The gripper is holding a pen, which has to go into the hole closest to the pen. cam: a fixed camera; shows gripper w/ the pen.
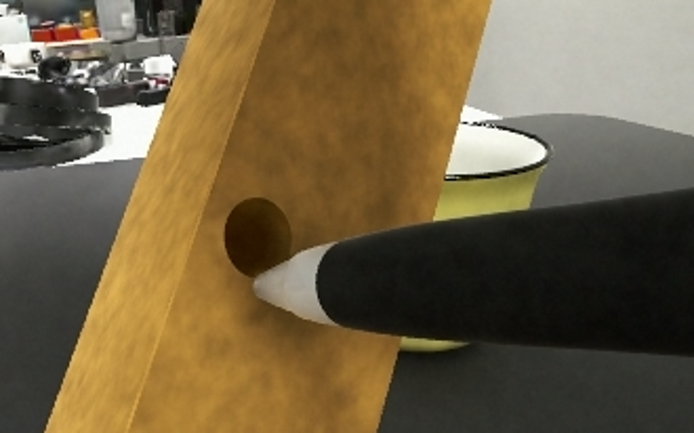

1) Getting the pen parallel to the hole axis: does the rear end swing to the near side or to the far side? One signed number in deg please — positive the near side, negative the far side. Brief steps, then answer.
If it were straight, the pen would be seen about 35° from end-on
It's seen about 33° from end-on
Its rear end leans 35 - 33 = 2° to the near side, so its leading end points to the far side
Answer: -2

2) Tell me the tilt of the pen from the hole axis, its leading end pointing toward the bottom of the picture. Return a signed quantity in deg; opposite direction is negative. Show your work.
Leading end at (263, 286)
30 mm back along its center line: (432, 281)
If it were straight, that would be at (439, 282)
The difference has a component of 2.6 px toward the top of the picture
At about 10.01 px/mm, that's 2.6 / 10.01 = 0.3 mm
Its rear end leans asin(0.3 / 30) = 1° that way, so its leading end points toward the bottom of the picture
Answer: 1
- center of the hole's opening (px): (258, 238)
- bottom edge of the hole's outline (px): (262, 278)
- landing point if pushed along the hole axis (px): (260, 286)
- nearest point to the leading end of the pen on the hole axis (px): (262, 237)
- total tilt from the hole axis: 2°
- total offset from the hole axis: 7.3 mm
